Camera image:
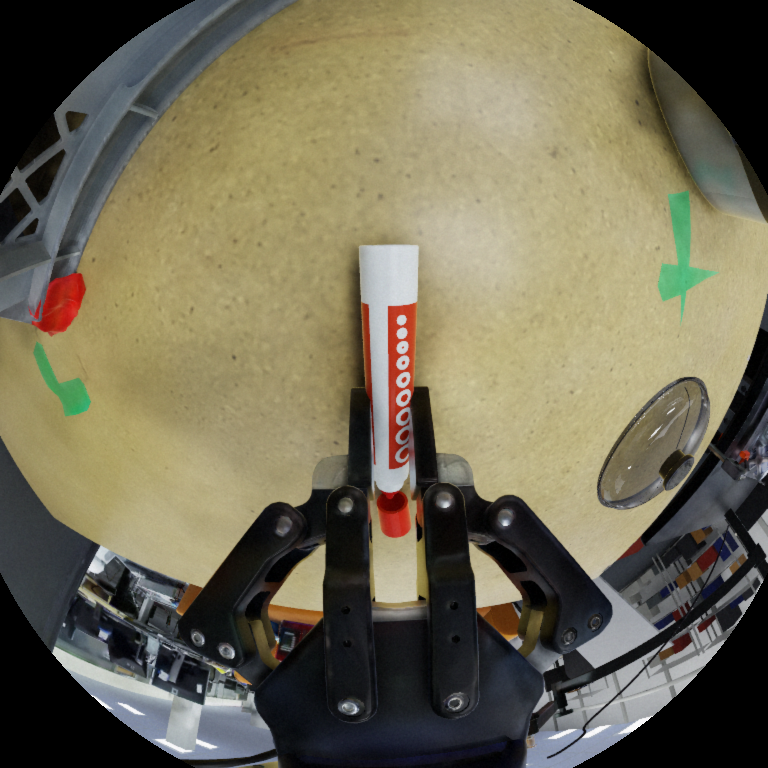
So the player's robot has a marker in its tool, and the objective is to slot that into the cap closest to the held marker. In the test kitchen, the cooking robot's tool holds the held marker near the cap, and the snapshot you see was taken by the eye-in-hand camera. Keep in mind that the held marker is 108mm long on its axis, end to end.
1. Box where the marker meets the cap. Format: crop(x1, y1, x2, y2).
crop(310, 400, 450, 540)
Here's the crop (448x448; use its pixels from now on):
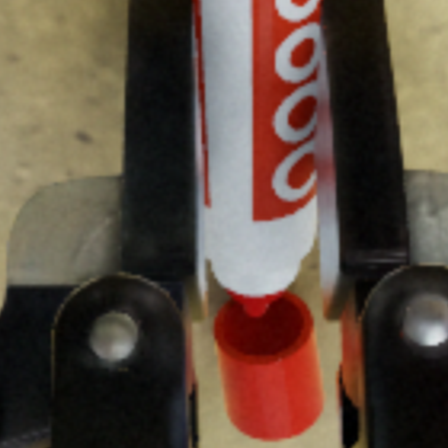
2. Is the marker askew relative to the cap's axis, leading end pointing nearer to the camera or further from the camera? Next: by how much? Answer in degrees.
Nearer, 1°
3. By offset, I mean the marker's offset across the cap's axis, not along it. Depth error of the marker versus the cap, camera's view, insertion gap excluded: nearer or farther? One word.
nearer
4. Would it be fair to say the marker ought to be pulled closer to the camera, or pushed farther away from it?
pushed
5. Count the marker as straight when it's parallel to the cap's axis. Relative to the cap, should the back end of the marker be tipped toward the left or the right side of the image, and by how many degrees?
Toward the left side, 6 degrees
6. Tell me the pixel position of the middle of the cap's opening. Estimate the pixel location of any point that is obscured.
x=262, y=324
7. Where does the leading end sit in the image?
x=255, y=308
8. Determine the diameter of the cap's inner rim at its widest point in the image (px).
82 px
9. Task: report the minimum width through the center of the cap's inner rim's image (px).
62 px
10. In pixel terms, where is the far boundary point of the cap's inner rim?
x=257, y=293
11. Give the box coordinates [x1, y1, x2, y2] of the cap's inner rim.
[222, 293, 303, 356]
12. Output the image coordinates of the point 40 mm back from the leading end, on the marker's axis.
x=255, y=94
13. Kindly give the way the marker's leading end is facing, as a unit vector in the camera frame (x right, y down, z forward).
[0.01, 0.89, 0.47]
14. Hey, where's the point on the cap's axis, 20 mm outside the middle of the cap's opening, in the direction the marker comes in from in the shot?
x=250, y=242
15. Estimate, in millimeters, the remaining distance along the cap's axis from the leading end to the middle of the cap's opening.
12.8 mm
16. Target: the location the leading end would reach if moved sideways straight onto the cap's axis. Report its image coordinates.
x=254, y=274
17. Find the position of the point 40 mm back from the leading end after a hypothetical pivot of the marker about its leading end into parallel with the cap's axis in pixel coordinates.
x=222, y=101
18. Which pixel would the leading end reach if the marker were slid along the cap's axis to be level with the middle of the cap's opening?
x=263, y=358
